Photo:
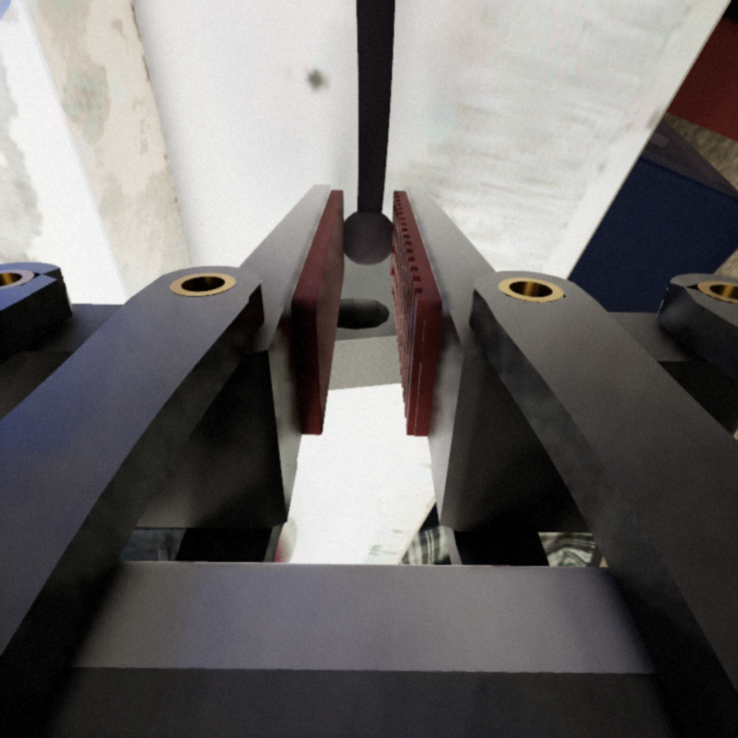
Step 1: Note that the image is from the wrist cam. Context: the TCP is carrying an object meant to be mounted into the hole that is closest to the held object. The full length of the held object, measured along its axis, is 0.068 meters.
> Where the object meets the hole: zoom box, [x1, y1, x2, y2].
[160, 0, 580, 420]
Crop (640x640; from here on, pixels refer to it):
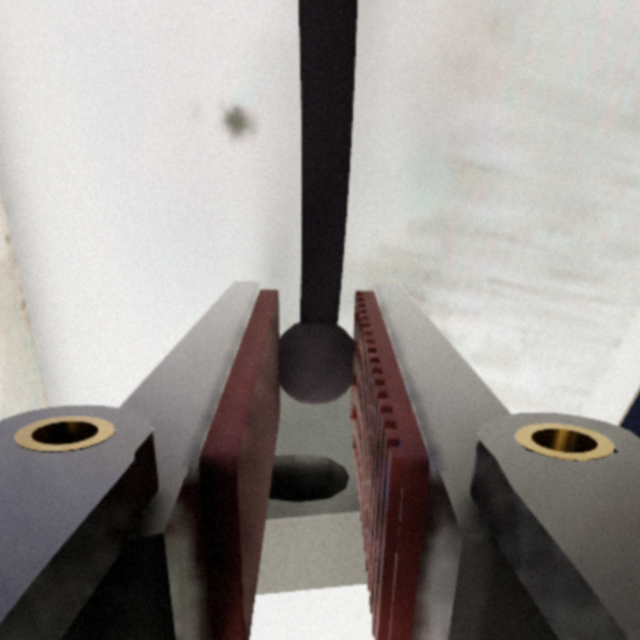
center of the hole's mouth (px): (296,477)
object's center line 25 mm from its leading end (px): (316,250)
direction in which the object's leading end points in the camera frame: [-0.01, 0.80, 0.60]
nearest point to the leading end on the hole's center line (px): (295,412)
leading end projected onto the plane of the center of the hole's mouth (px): (315,467)
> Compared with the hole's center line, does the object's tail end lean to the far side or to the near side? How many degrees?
5° to the far side
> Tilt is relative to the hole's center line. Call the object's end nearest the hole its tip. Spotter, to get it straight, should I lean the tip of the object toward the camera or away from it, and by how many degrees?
Away from the camera, 5°
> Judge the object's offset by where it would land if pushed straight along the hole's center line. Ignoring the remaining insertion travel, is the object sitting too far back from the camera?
Yes.
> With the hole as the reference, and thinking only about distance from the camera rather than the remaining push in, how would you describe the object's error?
Further from the camera than the target
